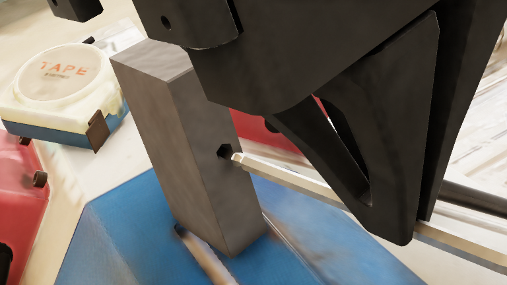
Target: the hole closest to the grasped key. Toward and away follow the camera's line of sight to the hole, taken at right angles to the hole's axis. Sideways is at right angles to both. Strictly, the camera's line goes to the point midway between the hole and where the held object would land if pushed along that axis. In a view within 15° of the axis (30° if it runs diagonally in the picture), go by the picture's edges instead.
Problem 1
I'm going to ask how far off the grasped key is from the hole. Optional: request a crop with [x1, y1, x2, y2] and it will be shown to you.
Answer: [200, 120, 300, 220]
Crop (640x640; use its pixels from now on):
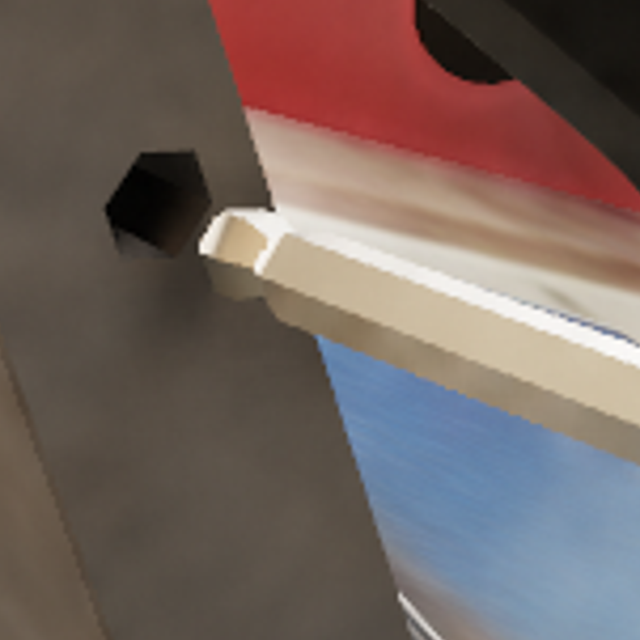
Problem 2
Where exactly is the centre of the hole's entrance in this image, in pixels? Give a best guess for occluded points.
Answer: (158,205)
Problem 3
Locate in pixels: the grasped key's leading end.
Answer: (224,245)
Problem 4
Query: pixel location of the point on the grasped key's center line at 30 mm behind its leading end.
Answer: (558,374)
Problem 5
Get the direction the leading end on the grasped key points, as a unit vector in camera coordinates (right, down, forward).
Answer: [-0.59, -0.20, 0.78]
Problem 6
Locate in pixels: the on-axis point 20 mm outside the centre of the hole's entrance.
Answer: (374,313)
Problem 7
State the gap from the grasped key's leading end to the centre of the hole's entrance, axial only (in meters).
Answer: 0.001 m
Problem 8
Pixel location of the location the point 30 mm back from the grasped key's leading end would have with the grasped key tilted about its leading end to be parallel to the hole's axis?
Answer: (563,415)
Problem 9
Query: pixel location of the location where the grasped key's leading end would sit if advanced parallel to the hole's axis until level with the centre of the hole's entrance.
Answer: (211,238)
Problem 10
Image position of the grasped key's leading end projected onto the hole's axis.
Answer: (171,212)
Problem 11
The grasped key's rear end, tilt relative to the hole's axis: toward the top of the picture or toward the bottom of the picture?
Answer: up
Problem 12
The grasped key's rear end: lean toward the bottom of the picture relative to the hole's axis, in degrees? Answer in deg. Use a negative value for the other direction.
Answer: -3
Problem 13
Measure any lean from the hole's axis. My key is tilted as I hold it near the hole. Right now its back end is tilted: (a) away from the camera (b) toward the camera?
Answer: b
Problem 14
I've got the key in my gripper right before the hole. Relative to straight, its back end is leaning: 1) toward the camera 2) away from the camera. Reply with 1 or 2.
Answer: 1
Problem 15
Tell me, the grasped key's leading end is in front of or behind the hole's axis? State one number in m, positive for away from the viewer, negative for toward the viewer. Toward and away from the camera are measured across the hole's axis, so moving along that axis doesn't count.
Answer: 0.005
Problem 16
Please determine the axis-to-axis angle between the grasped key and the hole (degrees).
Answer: 5 degrees
